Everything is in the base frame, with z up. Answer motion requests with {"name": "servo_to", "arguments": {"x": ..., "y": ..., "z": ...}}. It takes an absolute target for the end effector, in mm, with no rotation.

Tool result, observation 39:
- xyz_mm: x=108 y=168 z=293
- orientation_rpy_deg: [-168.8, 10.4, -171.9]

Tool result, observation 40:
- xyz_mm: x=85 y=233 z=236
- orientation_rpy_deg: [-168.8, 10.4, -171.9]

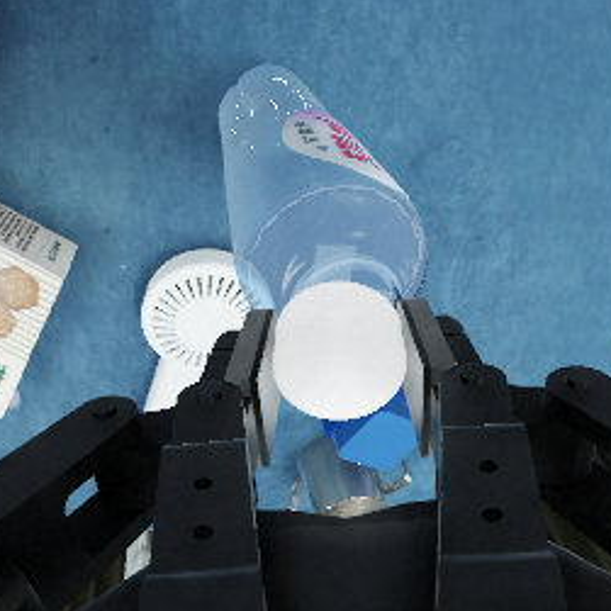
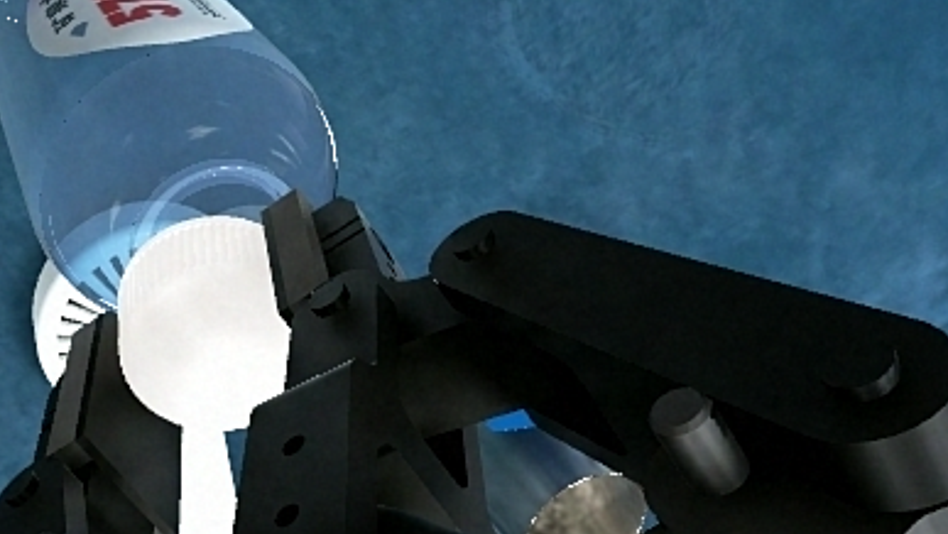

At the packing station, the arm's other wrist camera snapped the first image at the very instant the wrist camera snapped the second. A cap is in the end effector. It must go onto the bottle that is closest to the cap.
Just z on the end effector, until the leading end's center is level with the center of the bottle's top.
{"name": "servo_to", "arguments": {"x": 85, "y": 233, "z": 223}}
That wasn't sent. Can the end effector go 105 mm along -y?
{"name": "servo_to", "arguments": {"x": 85, "y": 128, "z": 236}}
